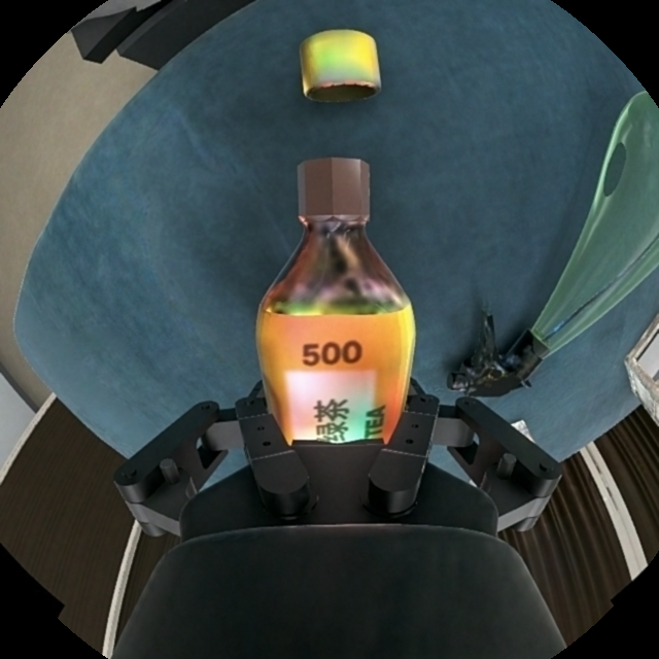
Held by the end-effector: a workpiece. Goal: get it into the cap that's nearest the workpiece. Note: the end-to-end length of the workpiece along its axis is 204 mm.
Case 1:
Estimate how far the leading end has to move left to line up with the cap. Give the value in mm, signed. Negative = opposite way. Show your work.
Leading end at [333, 164], cap at [342, 93]
Gap along the axis ≈ 34.0 mm
Pushed straight in, it lands at [325, 84]
Its miss has a component of 16.7 px left
Scale that way ≈ 2.49 px/mm
Offset = 16.7 / 2.49 = 6.7 mm
Final answer: -6.7

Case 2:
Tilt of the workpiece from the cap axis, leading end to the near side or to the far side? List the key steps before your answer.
If it were straight, the workpiece would be seen about 88° from end-on
It's seen about 79° from end-on
Its back end leans 88 - 79 = 9° to the near side, so its leading end points to the far side
Final answer: Far side

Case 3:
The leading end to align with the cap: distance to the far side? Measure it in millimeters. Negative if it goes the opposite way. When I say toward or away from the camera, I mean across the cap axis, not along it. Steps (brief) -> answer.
Leading end at [333, 164], cap at [342, 93]
Gap along the axis ≈ 34.0 mm
Pushed straight in, it lands at [325, 84]
Its miss has a component of 10.3 px to the near side
Scale that way ≈ 0.65 px/mm
Offset = 10.3 / 0.65 = 15.8 mm
Final answer: 15.8
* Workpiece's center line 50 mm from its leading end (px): [335, 286]
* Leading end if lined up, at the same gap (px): [349, 164]
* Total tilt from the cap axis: 10 deg
